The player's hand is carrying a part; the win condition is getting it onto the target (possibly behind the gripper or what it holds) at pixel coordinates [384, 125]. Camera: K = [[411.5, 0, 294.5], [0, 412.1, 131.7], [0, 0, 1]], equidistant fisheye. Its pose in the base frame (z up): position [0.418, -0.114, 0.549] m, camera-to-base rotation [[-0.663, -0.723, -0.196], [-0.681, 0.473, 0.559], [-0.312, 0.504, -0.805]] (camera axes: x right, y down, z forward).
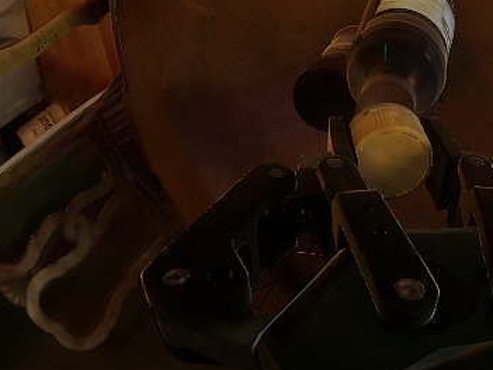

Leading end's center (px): (384, 140)
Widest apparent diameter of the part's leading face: 80 px
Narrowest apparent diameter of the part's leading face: 71 px
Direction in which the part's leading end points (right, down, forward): [0.04, -0.46, 0.89]
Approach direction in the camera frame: [0.31, -0.50, 0.81]
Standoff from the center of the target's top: 5.7 mm
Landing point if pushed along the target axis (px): (385, 133)
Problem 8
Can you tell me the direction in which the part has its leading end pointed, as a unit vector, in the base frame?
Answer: [0.13, 0.25, -0.96]
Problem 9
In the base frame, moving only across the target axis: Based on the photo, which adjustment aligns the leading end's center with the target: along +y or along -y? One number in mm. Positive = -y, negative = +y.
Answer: 1.6
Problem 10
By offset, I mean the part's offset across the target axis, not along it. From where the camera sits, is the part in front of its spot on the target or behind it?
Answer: behind
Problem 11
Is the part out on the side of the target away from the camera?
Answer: Yes
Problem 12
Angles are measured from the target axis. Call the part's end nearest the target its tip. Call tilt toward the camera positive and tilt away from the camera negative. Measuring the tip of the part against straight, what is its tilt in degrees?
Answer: -6°
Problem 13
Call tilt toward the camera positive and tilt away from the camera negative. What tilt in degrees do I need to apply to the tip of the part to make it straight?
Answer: +6°
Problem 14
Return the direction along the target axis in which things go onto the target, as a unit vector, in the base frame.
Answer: [0.00, 0.00, -1.00]
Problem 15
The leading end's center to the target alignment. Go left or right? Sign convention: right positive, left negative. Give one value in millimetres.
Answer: -1.4
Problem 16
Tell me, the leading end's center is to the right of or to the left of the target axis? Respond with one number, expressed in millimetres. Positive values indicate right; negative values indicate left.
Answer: 1.4
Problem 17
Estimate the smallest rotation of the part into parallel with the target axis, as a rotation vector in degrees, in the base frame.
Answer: [-15, 8, 0]
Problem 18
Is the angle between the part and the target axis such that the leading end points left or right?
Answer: Left
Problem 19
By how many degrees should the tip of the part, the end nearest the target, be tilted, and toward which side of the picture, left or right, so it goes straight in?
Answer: 15° to the right
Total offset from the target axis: 3.5 mm
